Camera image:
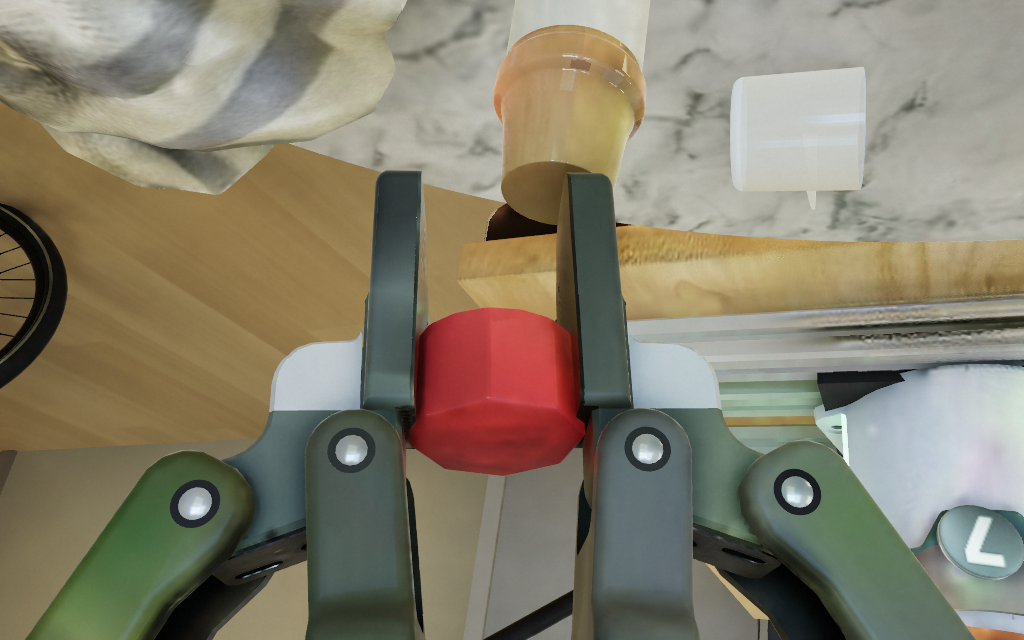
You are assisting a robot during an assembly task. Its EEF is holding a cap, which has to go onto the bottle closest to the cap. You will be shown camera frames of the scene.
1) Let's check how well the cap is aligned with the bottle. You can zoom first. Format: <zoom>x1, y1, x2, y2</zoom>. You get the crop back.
<zoom>280, 10, 820, 550</zoom>
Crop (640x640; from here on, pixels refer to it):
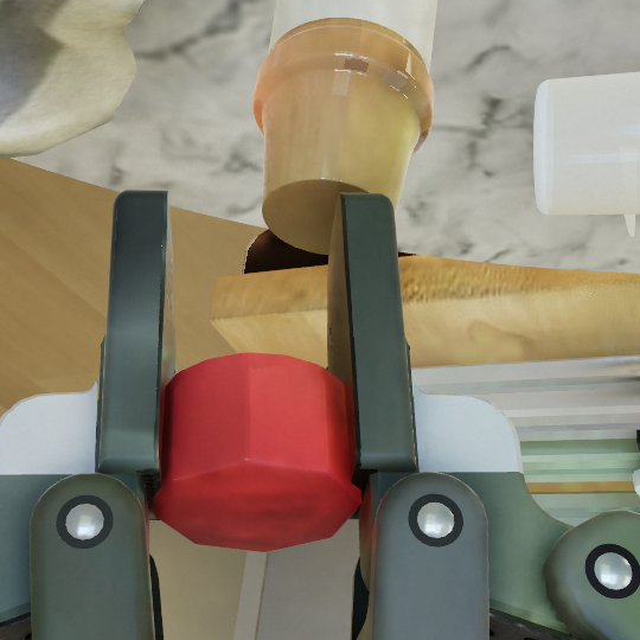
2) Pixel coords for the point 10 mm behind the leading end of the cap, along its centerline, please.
(256, 477)
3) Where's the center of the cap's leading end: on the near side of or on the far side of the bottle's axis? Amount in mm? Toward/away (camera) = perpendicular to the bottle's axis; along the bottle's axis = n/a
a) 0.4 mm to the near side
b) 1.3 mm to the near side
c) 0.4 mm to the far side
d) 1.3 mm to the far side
b
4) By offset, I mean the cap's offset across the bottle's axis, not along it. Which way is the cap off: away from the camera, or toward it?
toward
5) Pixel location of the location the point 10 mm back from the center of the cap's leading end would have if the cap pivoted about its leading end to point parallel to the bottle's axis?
(242, 480)
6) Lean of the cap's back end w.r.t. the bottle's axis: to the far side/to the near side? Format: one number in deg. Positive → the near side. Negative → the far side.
+8
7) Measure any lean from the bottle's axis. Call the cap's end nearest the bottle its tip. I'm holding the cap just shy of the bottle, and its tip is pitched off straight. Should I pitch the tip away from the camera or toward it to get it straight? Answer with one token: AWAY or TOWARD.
TOWARD
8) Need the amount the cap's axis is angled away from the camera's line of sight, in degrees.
58
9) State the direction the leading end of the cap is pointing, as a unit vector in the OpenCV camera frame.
[-0.02, -0.83, 0.56]
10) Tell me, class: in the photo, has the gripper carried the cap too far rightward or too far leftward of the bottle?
It has carried it too far leftward.
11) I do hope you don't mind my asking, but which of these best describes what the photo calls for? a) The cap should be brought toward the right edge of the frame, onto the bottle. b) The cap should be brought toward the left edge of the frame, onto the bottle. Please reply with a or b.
a
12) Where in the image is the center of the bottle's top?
(326, 219)
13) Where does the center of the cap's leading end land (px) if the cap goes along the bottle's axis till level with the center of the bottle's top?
(286, 208)
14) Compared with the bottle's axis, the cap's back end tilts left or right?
Right
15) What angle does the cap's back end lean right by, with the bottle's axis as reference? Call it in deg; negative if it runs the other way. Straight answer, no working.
+9
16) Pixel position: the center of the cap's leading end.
(255, 405)
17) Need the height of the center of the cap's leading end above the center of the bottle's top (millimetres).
29.8
